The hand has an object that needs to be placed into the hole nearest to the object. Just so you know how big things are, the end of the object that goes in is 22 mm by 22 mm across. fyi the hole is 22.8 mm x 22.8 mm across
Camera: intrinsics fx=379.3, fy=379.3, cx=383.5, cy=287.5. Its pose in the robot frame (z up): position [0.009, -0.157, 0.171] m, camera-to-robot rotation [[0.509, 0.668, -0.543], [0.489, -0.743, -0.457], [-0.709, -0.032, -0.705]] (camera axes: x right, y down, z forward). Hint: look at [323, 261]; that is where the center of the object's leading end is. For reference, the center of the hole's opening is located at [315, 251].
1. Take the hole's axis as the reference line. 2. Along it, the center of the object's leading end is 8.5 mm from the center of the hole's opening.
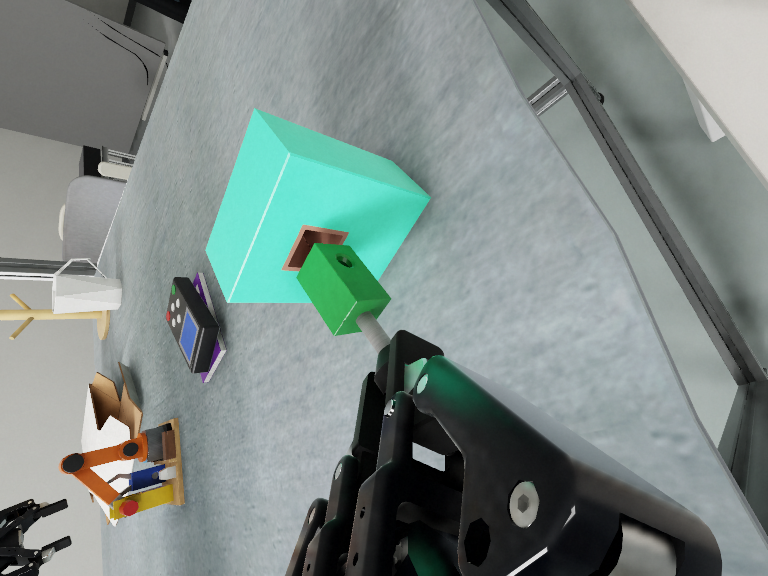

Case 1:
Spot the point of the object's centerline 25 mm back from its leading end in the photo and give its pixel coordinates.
[348, 296]
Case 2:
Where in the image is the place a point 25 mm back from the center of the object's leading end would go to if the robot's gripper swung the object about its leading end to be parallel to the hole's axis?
[346, 295]
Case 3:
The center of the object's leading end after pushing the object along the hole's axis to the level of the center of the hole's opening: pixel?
[315, 250]
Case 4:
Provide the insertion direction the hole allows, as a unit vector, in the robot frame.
[-1.00, 0.00, 0.00]
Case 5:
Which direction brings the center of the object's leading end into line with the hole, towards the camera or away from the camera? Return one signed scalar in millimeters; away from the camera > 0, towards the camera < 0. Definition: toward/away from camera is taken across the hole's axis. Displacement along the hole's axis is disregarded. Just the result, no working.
0
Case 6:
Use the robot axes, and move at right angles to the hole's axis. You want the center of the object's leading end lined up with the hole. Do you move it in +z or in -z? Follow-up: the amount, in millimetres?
0 mm
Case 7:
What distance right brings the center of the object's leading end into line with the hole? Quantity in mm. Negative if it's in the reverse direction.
0
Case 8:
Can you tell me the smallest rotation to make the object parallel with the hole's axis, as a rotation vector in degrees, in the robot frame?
[0, -5, 2]
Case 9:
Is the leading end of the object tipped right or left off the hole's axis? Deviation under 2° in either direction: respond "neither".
neither
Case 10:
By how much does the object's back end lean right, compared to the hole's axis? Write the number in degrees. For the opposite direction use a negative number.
2
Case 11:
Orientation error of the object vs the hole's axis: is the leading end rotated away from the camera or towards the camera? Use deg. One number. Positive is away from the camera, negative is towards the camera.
-5
